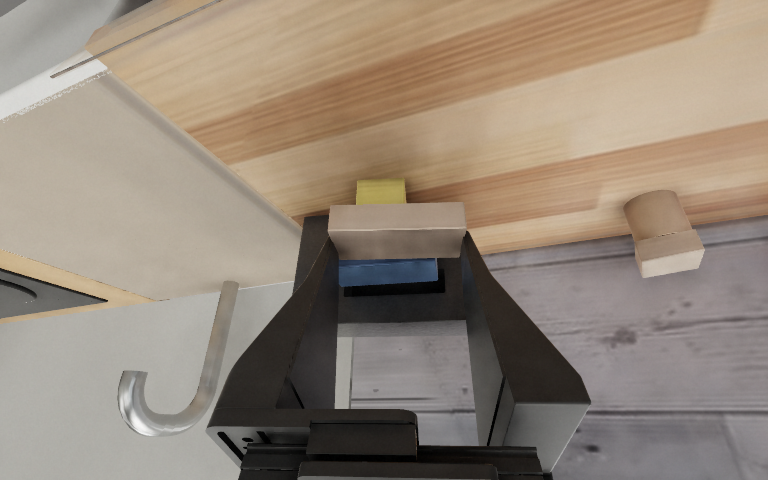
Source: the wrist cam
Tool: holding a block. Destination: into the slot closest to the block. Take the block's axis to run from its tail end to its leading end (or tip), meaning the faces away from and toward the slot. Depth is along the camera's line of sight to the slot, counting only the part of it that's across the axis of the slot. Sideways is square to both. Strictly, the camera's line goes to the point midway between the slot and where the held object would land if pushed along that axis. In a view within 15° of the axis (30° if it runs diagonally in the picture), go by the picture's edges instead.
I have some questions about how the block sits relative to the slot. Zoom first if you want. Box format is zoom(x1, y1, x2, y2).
zoom(290, 120, 560, 390)
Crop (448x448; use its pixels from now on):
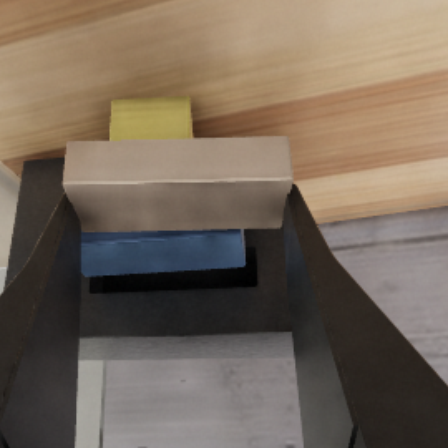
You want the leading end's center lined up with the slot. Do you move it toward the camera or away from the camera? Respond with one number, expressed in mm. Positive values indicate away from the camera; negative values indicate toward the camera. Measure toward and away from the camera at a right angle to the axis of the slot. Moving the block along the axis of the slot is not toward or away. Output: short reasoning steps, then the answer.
Leading end at (180,210), slot at (171,270)
Gap along the axis ≈ 38.1 mm
Pushed straight in, it lands at (197,258)
Its miss has a component of 0.7 px away from the camera
Scale that way ≈ 2.59 px/mm
Offset = 0.7 / 2.59 = 0.3 mm
Answer: -0.3
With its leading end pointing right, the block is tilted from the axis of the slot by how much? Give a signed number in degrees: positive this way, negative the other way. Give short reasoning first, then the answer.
Leading end at (180,210)
20 mm back along its center line: (177,176)
If it were straight, that would be at (168,178)
The difference has a component of 9.5 px right
At about 3.68 px/mm, that's 9.5 / 3.68 = 2.6 mm
Its tail end leans asin(2.6 / 20) = 7° that way, so its leading end points left
Answer: -7
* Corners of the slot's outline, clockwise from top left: (91,254), (255,246), (258,287), (88,293)
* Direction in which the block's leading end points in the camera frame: [0.07, 0.49, 0.87]
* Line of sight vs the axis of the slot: 23°
